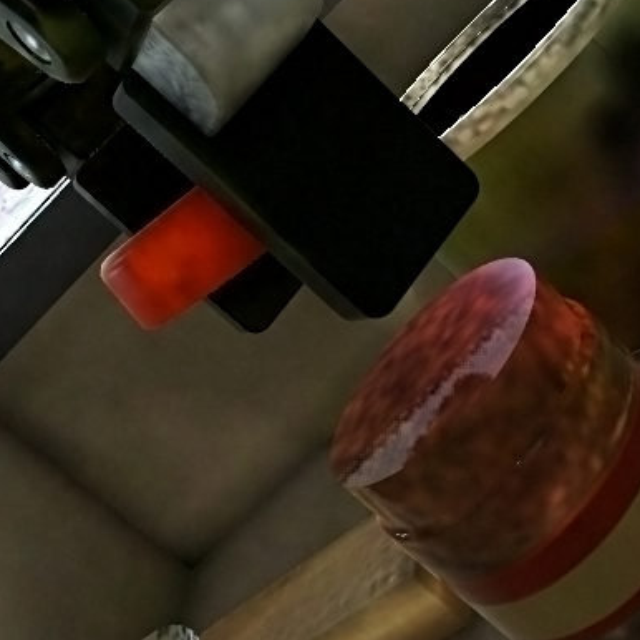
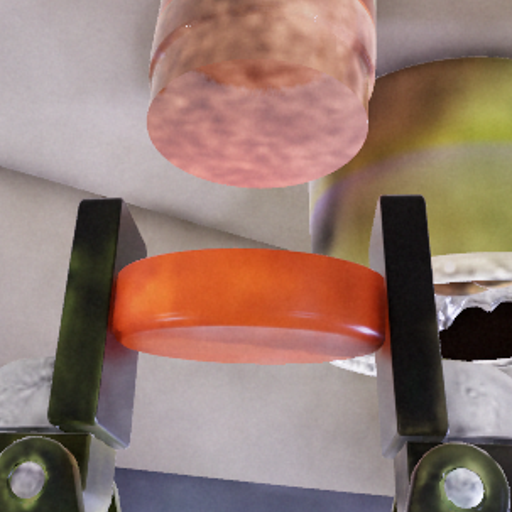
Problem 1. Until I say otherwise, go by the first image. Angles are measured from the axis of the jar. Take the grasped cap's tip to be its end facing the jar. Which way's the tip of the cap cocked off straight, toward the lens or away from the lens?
Toward

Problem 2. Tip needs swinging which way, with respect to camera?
Away from the camera.

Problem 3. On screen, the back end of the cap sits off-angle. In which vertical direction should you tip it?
Down

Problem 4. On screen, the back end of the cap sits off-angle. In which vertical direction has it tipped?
Up
